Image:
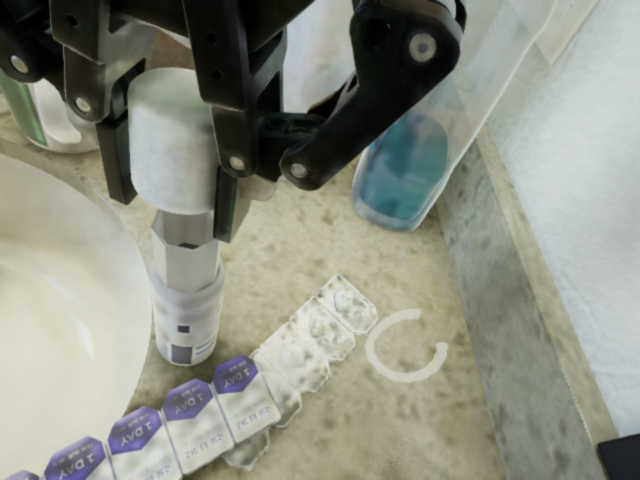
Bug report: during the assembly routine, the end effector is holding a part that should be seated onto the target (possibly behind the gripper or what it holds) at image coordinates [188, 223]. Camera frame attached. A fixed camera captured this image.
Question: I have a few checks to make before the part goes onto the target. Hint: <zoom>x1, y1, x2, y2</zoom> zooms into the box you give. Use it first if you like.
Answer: <zoom>70, 50, 350, 330</zoom>
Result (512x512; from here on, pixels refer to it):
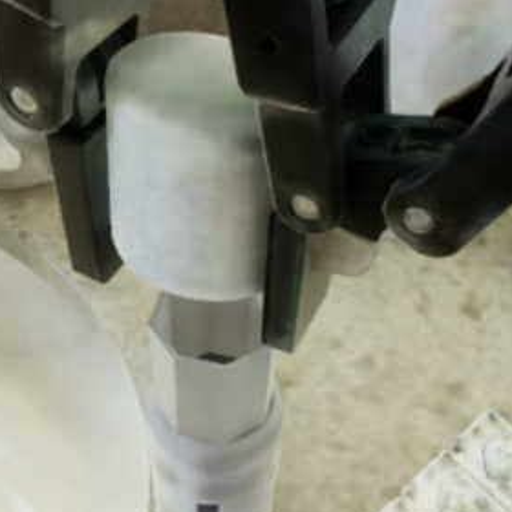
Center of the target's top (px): (217, 317)
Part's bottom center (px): (206, 243)
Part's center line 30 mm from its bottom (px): (215, 115)
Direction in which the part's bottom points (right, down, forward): [-0.27, 0.65, 0.71]
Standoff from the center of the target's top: 28.3 mm
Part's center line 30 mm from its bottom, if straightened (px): (207, 122)
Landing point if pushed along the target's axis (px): (206, 329)
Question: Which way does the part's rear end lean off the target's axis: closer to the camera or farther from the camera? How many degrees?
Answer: Farther, 4°
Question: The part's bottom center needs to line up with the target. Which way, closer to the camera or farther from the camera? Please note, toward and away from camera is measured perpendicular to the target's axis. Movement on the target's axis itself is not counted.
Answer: Farther
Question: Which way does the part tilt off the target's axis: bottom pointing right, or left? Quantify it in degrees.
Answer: Left, 2°
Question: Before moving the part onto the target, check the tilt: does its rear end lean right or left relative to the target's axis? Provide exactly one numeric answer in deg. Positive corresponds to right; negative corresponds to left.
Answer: 2
